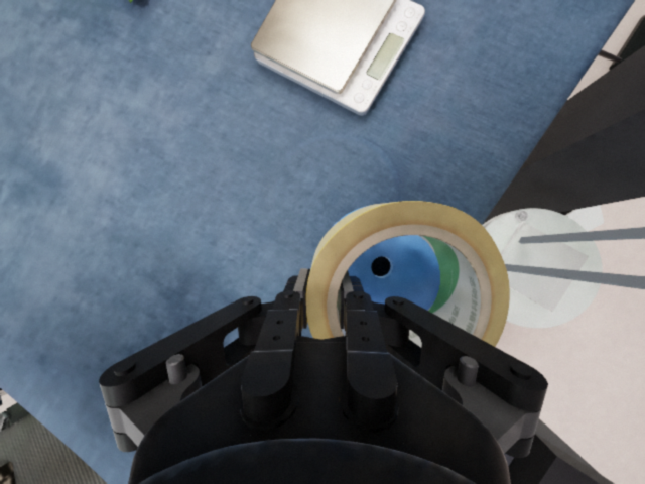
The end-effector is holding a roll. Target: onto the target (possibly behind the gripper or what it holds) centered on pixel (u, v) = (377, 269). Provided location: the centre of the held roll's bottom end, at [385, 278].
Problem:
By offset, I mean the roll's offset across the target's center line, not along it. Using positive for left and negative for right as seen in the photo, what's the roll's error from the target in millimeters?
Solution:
-3 mm

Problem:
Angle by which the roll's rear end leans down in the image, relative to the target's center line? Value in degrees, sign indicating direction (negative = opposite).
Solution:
11

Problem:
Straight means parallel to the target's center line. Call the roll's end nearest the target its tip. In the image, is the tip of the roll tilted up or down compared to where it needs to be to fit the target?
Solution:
up

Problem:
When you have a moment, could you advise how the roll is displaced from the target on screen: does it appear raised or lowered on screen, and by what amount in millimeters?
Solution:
Lowered, 4 mm

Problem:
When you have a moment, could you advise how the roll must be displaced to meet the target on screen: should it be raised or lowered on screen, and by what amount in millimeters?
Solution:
Raised, 4 mm

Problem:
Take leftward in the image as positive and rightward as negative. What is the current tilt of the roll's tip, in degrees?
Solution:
7°

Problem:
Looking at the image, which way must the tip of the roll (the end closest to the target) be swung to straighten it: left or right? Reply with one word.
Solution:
right

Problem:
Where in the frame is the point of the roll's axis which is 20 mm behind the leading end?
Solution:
[393, 287]

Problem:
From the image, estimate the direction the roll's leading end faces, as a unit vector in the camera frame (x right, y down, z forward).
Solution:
[0.02, -0.15, 0.99]

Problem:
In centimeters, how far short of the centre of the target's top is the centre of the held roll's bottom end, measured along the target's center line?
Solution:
Hard to tell from nearly end-on: roughly 1.4 to 3.6 cm. A look from the side would help.

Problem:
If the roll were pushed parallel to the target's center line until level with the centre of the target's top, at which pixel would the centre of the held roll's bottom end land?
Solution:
[381, 274]

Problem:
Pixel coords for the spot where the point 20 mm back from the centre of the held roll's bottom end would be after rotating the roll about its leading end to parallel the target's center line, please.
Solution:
[389, 281]

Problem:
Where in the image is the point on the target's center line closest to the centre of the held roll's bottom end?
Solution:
[380, 272]

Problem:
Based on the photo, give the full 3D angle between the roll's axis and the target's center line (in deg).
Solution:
13
